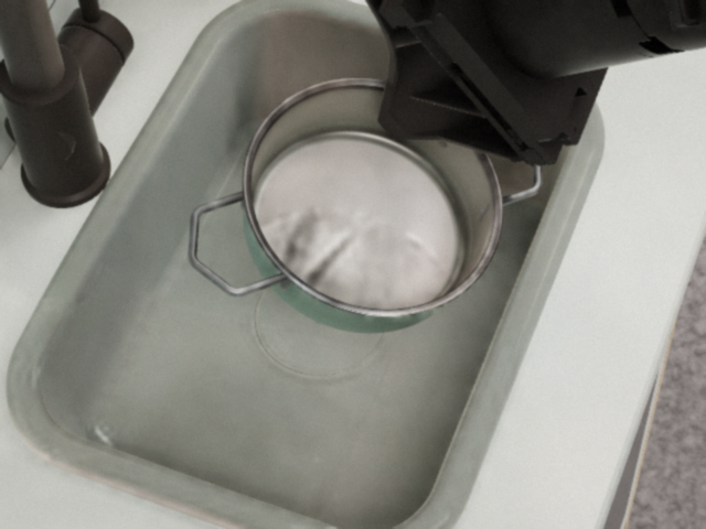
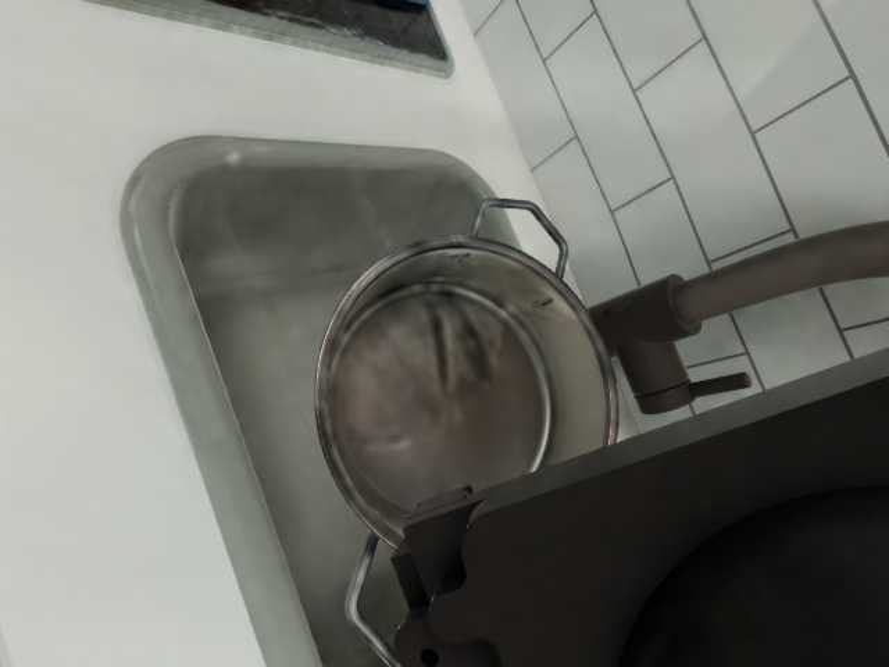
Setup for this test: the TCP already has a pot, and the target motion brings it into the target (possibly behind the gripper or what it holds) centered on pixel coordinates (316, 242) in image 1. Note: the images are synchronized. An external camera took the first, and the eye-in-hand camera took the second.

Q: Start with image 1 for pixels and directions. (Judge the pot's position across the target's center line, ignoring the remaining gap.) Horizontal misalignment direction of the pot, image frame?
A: right

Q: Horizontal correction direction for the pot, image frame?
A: left

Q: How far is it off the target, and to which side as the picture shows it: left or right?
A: 15.8 mm to the right

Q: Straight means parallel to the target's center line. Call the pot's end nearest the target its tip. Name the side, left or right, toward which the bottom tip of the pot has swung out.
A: left

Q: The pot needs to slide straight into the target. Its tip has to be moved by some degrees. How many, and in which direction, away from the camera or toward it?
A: 7.6 degrees, toward the camera.

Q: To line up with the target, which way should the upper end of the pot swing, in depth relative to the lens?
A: Away from the lens

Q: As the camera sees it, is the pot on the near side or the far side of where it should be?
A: the near side
